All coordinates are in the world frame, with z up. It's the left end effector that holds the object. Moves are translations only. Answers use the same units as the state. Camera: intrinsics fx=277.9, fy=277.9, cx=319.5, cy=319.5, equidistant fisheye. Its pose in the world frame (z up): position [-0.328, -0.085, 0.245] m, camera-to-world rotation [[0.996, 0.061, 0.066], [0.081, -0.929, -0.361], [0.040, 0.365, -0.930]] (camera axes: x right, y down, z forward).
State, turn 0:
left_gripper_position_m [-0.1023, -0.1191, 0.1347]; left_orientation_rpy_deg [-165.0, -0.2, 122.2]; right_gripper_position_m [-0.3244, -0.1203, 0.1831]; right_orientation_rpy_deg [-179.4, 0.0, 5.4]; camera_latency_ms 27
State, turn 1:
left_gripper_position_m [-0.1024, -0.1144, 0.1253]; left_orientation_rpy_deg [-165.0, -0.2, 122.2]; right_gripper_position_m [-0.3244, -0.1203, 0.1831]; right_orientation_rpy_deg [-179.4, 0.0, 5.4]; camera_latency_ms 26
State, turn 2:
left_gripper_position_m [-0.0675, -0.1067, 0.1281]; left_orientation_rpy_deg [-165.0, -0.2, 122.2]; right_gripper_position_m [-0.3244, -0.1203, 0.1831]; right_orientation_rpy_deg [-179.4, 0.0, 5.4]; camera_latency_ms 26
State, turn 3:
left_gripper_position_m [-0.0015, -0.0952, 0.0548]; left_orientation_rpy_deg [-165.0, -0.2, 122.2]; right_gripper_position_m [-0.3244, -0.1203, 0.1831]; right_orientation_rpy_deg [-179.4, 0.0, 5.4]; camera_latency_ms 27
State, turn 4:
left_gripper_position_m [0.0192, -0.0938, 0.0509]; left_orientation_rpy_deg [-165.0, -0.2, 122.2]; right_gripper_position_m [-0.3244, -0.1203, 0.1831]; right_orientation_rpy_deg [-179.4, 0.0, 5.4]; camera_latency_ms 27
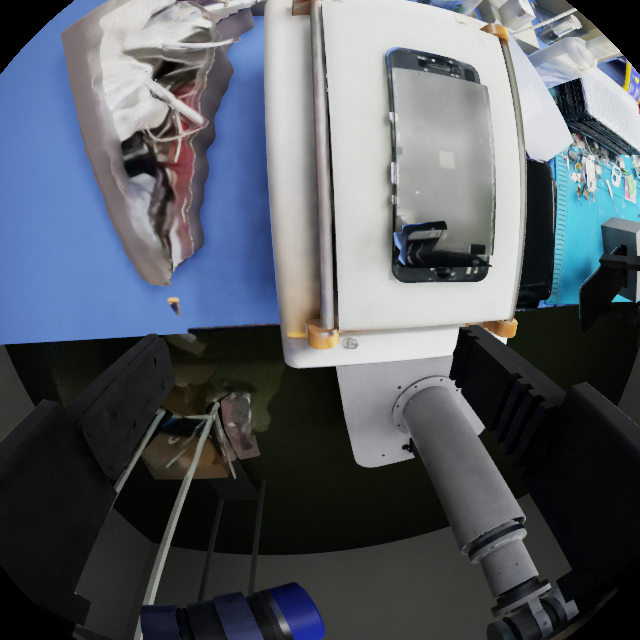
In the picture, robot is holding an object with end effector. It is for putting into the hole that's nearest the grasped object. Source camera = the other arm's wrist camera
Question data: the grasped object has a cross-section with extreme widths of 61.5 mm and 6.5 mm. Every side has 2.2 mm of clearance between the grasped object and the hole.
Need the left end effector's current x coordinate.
0.0192
